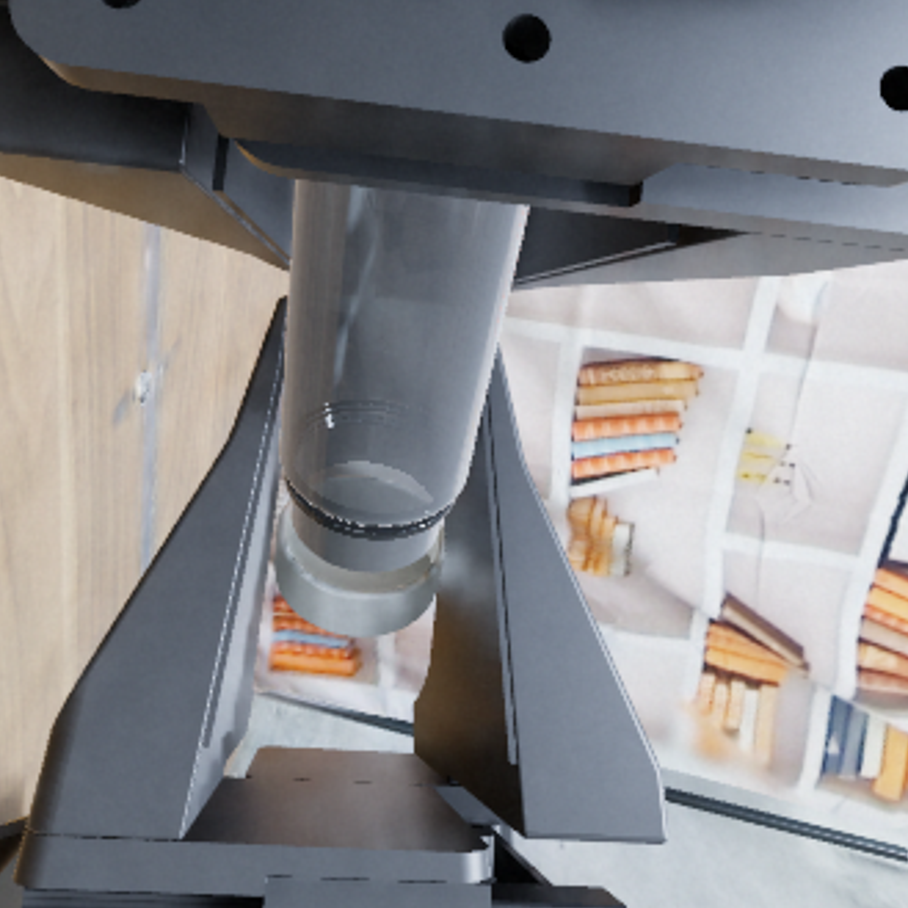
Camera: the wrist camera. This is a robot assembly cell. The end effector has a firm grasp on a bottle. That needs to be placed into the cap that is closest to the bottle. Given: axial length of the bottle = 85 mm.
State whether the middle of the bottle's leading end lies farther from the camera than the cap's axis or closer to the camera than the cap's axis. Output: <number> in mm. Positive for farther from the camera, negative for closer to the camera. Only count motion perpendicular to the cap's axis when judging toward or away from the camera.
-1.9
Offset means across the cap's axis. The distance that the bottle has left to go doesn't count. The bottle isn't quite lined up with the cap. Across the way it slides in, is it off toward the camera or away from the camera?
toward
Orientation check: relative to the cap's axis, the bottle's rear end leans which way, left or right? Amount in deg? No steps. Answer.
0°
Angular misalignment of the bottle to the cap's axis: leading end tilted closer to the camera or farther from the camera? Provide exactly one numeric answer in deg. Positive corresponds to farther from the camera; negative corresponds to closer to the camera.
3
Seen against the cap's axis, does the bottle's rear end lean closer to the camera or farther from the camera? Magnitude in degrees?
Closer, 3°
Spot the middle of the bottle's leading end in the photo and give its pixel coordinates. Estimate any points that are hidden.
[365, 511]
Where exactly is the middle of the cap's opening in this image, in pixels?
[362, 528]
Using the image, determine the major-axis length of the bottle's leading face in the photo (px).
150 px
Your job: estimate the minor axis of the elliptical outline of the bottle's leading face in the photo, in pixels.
109 px
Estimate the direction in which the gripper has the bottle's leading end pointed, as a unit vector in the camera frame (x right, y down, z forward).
[-0.12, 0.88, 0.46]
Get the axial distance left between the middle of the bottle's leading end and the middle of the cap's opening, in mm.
6.2 mm
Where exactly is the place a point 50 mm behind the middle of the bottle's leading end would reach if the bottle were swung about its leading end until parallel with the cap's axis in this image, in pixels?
[398, 285]
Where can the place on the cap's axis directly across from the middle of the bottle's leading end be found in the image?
[365, 505]
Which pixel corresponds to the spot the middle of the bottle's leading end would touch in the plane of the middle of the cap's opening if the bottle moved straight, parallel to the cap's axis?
[362, 535]
